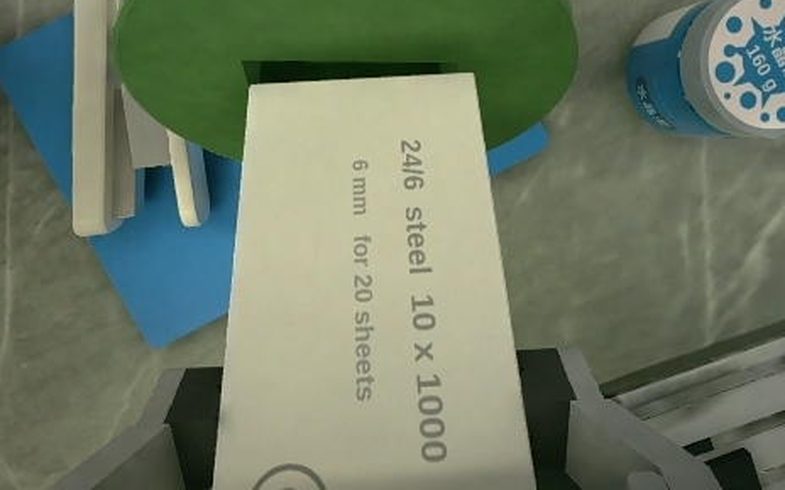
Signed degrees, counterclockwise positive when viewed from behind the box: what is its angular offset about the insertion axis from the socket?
+5
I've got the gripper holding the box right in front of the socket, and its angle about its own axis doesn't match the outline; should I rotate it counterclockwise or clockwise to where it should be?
Rotate it 5° clockwise.
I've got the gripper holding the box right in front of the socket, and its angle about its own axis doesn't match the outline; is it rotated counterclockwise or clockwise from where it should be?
It's rotated 5° counterclockwise from where it should be.
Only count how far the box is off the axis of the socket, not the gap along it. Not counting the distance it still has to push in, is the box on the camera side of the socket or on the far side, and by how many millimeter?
On the camera side, 6.9 mm.
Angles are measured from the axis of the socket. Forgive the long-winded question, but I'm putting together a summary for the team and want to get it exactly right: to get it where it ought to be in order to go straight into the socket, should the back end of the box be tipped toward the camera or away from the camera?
Away
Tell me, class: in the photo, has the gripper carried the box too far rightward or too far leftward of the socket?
It has carried it too far rightward.
